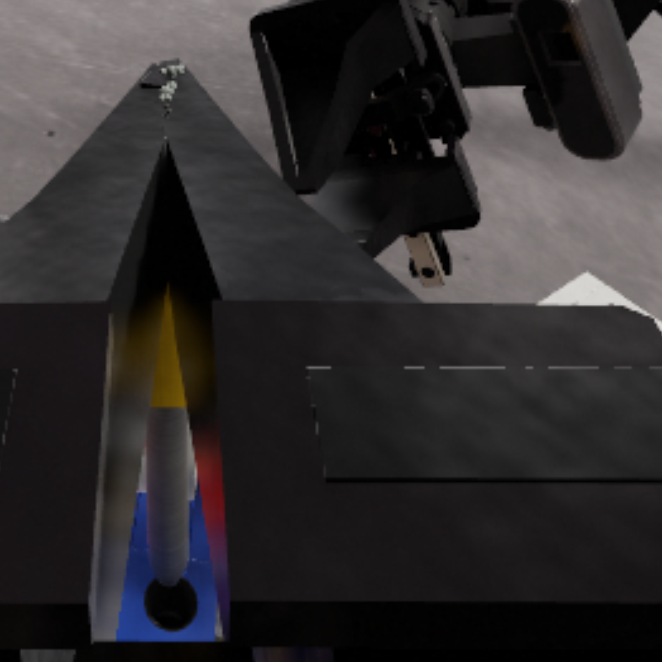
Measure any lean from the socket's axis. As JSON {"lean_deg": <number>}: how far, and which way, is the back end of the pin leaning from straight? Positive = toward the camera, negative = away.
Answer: {"lean_deg": 2}

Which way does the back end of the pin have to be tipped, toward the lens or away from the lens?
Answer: Away from the lens

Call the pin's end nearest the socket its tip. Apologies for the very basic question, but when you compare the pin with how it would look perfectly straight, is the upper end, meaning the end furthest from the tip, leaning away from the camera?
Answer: No

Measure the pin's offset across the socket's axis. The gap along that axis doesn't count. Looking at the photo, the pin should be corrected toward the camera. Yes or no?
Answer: Yes

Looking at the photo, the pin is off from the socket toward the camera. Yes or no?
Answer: No

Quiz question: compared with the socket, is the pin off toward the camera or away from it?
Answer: Away from it

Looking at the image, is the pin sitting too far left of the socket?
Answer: Yes

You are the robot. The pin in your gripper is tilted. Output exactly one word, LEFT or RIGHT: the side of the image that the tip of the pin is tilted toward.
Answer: RIGHT
